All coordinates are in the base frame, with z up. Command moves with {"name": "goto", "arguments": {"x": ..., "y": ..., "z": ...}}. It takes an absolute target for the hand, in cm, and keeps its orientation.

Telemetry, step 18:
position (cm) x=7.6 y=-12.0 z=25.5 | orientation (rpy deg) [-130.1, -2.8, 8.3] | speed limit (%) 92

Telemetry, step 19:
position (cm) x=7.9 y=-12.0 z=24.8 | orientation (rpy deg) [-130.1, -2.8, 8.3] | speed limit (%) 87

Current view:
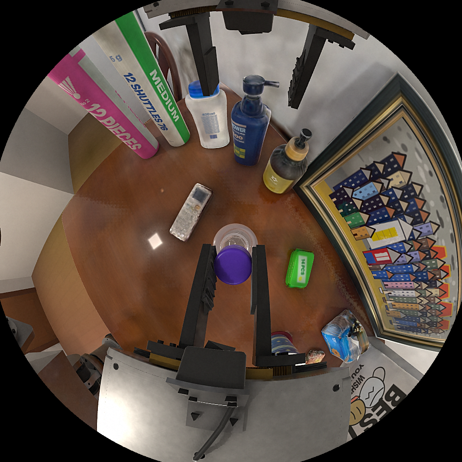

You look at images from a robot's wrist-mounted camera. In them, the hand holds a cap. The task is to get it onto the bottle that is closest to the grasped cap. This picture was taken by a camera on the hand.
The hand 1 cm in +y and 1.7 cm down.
{"name": "goto", "arguments": {"x": 7.9, "y": -11.0, "z": 23.1}}
